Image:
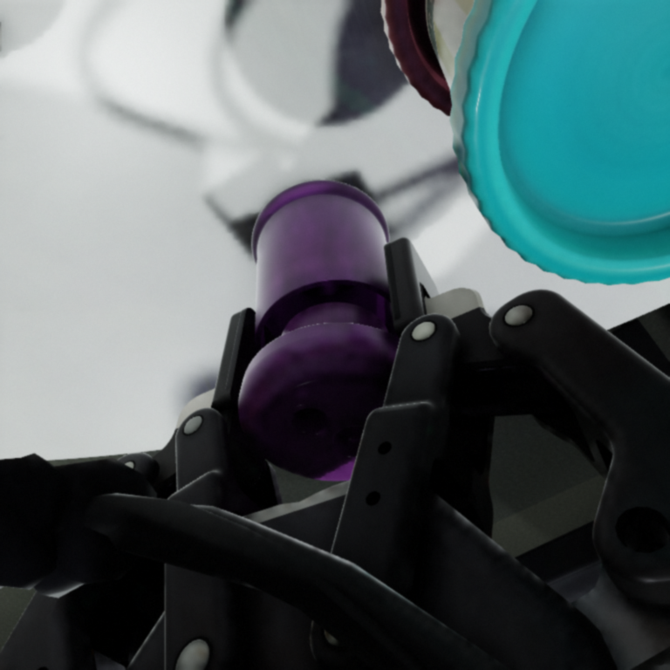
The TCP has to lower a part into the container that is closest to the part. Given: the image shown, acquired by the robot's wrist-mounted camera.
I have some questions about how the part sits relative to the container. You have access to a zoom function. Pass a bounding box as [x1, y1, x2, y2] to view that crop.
[140, 150, 440, 450]
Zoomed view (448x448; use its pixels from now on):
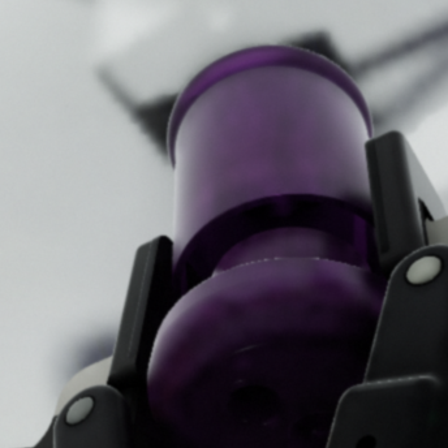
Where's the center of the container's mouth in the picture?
(290, 290)
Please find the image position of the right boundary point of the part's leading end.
(374, 285)
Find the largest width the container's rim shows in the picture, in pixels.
217 px
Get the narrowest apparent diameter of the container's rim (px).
163 px
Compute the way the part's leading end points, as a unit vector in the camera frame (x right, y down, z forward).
[-0.02, -0.65, 0.76]
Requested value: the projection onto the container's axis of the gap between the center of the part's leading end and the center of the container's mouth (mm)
3.1 mm
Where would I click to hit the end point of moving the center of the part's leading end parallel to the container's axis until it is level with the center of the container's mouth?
(290, 280)
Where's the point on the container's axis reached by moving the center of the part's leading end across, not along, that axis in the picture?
(291, 302)
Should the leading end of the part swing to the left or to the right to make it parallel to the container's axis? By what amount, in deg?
left, 4.0 degrees
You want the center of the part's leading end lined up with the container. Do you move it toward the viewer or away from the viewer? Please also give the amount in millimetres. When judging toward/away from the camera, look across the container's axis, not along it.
away, 2.3 mm
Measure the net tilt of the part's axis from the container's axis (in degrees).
4.0 degrees
